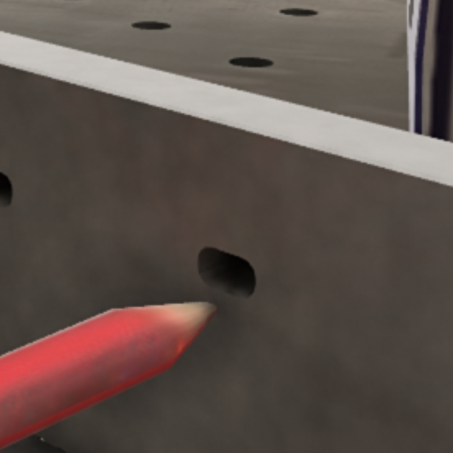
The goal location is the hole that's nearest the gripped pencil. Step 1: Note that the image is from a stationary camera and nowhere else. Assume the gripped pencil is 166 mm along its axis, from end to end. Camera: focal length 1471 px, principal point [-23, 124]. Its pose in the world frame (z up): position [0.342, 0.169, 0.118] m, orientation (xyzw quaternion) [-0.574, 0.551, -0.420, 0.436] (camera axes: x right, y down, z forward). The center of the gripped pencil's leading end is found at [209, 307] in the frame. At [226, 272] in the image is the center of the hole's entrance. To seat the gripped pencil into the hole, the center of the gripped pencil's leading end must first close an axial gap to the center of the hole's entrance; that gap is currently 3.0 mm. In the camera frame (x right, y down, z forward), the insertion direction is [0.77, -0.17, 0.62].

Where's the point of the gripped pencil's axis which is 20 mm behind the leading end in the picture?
[112, 350]
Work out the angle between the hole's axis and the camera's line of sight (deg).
44.1
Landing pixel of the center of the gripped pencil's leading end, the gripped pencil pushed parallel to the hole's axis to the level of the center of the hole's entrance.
[223, 302]
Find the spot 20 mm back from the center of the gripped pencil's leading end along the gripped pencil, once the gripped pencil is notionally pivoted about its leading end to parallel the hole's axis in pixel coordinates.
[110, 344]
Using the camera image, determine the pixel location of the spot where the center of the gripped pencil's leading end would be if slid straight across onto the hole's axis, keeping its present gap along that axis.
[212, 277]
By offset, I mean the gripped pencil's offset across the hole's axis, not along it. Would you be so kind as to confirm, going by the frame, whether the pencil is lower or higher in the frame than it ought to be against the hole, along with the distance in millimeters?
Lower, 3.9 mm
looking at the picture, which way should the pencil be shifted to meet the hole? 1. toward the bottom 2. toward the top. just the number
2
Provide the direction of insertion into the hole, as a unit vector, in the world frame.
[0.67, -0.74, 0.00]
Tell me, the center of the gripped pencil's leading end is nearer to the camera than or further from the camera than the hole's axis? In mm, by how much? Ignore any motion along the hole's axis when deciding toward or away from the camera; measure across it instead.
2.5 mm further
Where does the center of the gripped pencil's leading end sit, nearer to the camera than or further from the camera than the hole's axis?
Further
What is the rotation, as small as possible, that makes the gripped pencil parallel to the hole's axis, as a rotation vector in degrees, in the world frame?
[2, 2, -1]
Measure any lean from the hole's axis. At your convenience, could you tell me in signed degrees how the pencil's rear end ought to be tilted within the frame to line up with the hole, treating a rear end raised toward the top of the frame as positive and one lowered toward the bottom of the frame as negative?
+2.6°
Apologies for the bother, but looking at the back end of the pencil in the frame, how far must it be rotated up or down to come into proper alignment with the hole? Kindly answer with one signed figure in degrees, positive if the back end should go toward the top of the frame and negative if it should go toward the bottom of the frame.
+2.6°
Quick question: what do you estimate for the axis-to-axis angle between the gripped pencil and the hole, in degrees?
2.6
